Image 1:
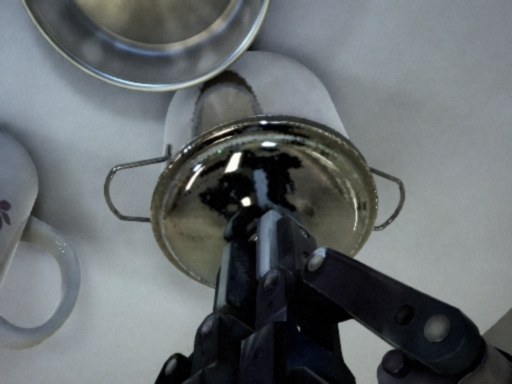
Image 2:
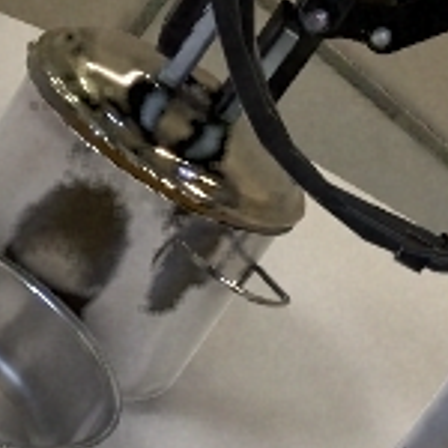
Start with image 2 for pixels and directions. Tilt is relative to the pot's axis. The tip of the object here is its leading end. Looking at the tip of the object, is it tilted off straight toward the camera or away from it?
Away
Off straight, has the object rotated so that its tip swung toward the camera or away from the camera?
Away from the camera
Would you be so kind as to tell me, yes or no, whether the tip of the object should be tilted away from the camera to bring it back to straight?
No
